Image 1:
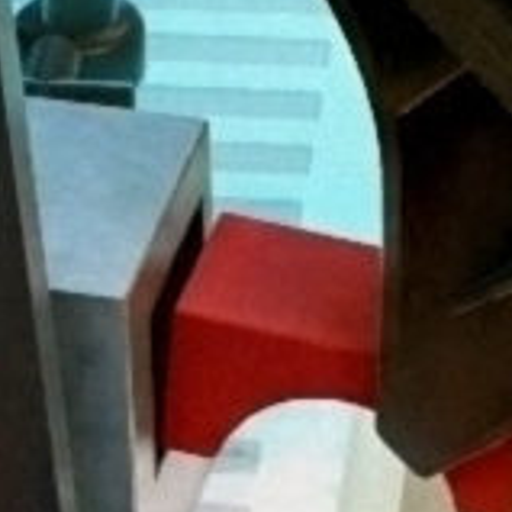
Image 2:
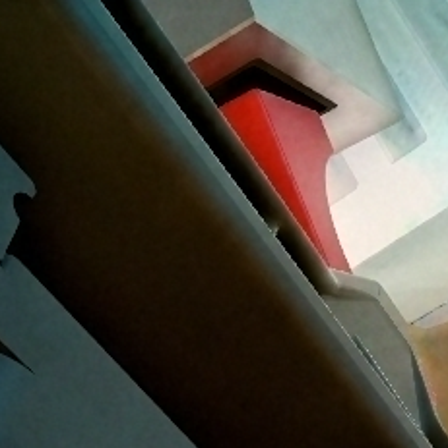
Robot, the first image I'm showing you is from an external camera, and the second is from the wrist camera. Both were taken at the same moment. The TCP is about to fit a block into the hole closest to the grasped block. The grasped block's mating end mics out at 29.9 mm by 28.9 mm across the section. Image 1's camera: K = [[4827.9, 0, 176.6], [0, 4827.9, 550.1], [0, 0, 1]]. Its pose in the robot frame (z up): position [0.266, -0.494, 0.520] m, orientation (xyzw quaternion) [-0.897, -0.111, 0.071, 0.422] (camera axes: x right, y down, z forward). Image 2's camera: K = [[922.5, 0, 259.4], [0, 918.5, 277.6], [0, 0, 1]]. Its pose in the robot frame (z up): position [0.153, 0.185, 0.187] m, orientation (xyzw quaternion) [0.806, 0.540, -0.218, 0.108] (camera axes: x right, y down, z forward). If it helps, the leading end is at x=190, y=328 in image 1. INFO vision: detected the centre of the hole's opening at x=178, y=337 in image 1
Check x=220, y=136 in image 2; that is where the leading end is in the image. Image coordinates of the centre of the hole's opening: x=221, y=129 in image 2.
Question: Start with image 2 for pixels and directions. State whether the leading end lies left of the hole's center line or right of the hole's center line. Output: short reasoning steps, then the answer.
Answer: Leading end at x=220, y=136, hole at x=221, y=129
Gap along the axis ≈ 2.0 mm
Pushed straight in, it lands at x=217, y=126
Its miss has a component of 3.7 px left
Scale that way ≈ 5.39 px/mm
Offset = 3.7 / 5.39 = 0.7 mm
=> Left
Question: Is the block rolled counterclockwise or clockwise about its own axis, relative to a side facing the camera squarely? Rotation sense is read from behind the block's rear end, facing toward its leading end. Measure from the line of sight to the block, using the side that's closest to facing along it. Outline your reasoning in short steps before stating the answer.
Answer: Across its leading end, its midline runs from x=156, y=170 to x=289, y=98
Square to the camera, that would run from x=144, y=165 to x=296, y=106
So it's rolled about 23° counterclockwise
=> Counterclockwise
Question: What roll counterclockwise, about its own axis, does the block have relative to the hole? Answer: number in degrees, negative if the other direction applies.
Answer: -1
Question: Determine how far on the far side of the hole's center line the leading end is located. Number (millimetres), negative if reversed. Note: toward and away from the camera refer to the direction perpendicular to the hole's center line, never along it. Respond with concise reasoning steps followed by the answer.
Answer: Image 2: leading end at x=220, y=136, hole at x=221, y=129
Image 1: leading end at x=190, y=328, hole at x=178, y=337
Let g be the gap along the axis, d the offset away from image 2's camera, and s the offset to the right in image 2
s ≈ -0.7 mm
In image 2 it looks 1.1 mm out along the axis: 0.92 g + 0.39 d = 1.1
In image 1 it looks -1.7 mm across the axis (down is positive): 0.97 d - 0.24 s = -1.7
Solving: g = 2.0 mm, d = -1.9 mm
=> -1.9
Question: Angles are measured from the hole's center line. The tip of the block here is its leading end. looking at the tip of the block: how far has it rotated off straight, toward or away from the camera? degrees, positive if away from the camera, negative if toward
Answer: -6°
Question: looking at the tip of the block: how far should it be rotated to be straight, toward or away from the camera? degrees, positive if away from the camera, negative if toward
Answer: +6°
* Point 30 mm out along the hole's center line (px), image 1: x=355, y=360
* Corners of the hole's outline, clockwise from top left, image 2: x=105, y=152, x=253, y=64, x=328, y=107, x=196, y=179
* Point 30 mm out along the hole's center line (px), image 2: x=274, y=276
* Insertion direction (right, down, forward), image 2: [-0.32, -0.92, 0.24]
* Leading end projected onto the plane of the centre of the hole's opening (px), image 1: x=178, y=326
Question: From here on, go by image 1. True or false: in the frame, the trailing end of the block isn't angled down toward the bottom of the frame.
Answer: False
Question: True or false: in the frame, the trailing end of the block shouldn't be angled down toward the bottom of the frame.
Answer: True
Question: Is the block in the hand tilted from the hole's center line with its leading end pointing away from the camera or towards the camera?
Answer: Towards
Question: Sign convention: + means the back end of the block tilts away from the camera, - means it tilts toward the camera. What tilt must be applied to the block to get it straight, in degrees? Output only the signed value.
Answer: -3
